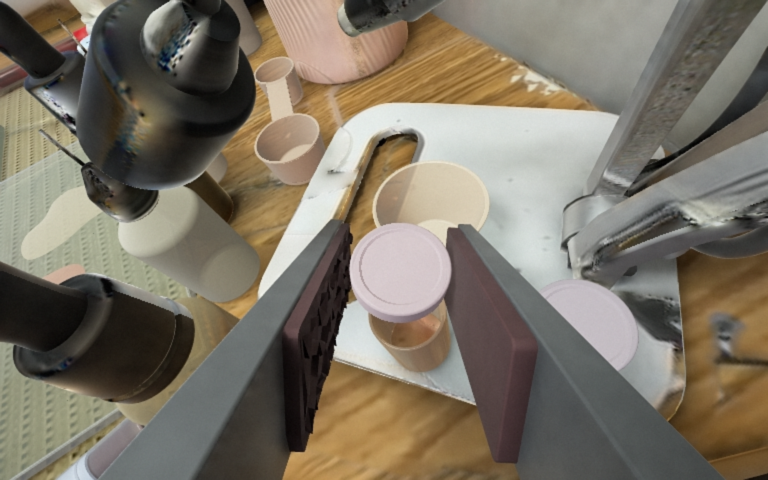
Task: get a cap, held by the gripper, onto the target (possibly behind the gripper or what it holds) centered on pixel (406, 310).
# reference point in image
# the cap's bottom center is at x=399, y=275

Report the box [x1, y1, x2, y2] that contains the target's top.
[367, 274, 446, 350]

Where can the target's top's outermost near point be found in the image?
x=421, y=348

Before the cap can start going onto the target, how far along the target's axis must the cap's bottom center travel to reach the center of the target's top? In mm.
14.1 mm

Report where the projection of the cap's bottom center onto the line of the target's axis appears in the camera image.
x=397, y=290

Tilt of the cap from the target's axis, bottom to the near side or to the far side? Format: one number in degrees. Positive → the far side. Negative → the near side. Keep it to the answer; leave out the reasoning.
5.5

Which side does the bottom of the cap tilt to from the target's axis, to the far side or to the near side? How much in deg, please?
far side, 5.5°

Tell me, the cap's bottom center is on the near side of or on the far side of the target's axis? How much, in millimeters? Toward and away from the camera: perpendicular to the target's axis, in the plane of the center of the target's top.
far side, 3.6 mm

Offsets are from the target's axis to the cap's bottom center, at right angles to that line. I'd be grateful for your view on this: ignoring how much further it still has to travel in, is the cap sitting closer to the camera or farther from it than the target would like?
farther
